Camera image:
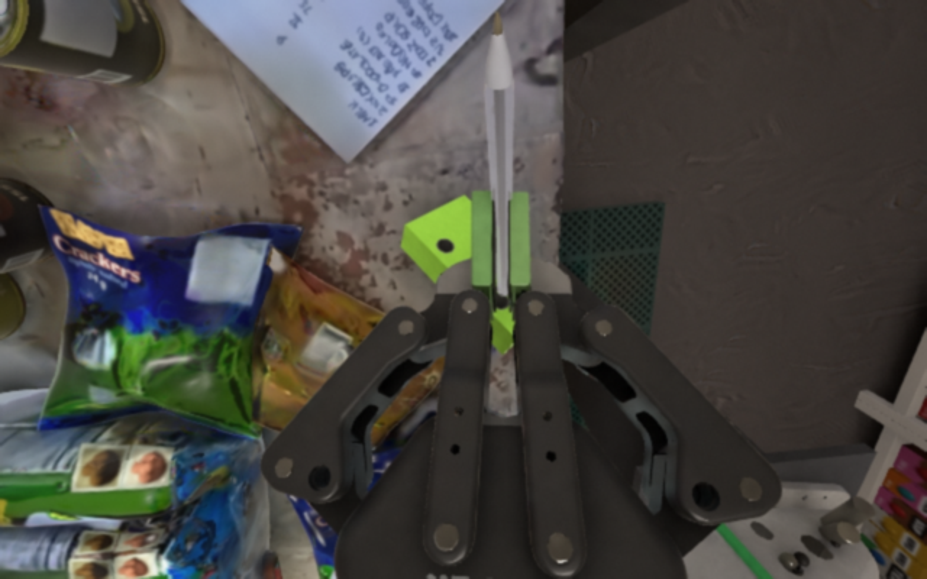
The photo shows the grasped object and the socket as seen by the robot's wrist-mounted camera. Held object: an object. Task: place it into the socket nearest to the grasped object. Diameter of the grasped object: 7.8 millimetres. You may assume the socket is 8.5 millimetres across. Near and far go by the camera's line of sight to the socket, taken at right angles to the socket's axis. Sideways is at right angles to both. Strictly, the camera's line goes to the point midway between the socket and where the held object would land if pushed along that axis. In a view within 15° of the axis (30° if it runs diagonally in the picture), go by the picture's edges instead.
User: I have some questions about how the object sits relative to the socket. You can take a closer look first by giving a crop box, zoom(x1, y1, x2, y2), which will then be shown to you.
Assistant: zoom(430, 220, 580, 370)
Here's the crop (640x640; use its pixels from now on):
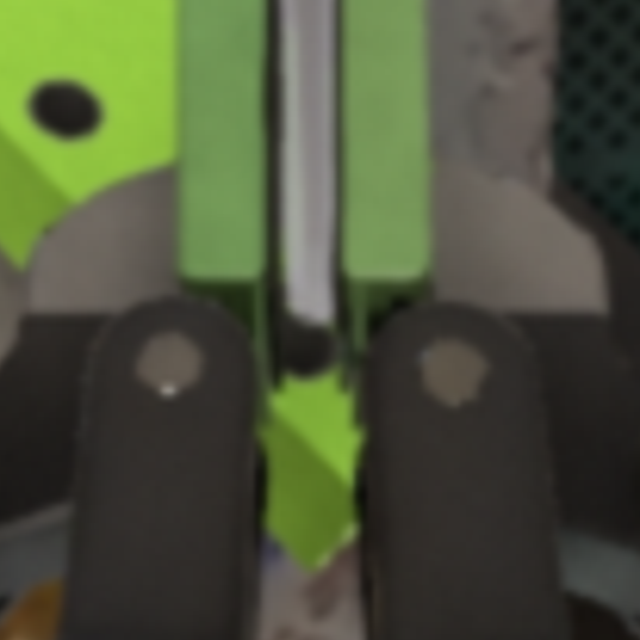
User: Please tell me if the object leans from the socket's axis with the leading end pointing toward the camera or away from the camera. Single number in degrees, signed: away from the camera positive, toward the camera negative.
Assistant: 19
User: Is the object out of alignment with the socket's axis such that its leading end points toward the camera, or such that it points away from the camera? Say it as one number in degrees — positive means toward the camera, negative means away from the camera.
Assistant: -19
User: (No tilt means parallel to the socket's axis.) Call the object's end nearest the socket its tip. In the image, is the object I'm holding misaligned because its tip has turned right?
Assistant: Yes
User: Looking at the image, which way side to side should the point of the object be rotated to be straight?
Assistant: Left
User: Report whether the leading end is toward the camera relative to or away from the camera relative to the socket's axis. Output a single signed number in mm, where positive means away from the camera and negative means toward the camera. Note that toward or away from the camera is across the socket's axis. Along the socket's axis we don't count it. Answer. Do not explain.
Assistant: 6
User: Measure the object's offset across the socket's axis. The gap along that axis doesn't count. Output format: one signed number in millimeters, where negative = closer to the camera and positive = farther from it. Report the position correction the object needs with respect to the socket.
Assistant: -6
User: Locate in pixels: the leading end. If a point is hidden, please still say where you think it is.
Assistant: (317, 300)
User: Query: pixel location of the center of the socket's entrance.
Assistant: (299, 344)
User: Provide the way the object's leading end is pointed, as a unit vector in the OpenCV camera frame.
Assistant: [0.11, 0.40, 0.91]
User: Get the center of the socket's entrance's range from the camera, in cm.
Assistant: 20.2 cm
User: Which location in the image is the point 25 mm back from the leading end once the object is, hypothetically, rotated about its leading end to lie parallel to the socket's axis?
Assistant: (392, 182)
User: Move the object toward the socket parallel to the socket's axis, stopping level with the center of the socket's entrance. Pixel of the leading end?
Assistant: (314, 305)
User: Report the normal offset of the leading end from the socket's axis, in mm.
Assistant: 6 mm
